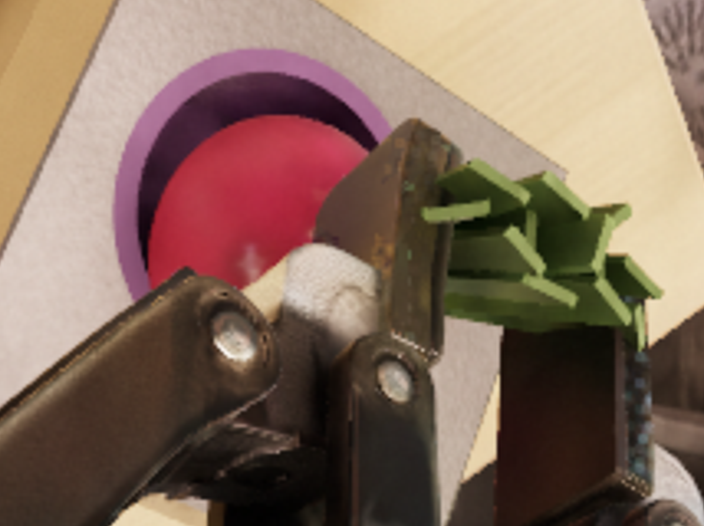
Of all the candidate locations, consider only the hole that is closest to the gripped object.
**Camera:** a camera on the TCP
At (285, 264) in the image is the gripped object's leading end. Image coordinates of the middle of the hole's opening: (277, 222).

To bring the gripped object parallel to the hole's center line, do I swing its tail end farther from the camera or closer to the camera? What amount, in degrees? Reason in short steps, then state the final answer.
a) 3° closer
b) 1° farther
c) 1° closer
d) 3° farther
If it were straight, the gripped object would be seen about 30° from end-on
It's seen about 27° from end-on
Its tail end leans 30 - 27 = 3° closer to the camera, so its leading end points farther from the camera
Final answer: d
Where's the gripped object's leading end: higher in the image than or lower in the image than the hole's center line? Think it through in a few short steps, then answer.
Leading end at (285, 264), hole at (277, 222)
Gap along the axis ≈ 0.9 mm
Pushed straight in, it lands at (283, 264)
Its miss has a component of 42.9 px down in the image
Scale that way ≈ 6.06 px/mm
Offset = 42.9 / 6.06 = 7.1 mm
Final answer: lower
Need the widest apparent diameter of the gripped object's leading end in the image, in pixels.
296
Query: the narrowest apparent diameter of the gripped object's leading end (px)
263
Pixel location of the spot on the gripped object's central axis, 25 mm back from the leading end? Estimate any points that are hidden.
(363, 258)
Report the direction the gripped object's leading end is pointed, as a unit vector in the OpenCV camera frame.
[-0.51, 0.01, 0.86]
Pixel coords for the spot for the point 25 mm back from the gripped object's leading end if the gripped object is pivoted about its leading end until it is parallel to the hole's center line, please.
(368, 255)
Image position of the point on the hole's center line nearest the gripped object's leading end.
(280, 221)
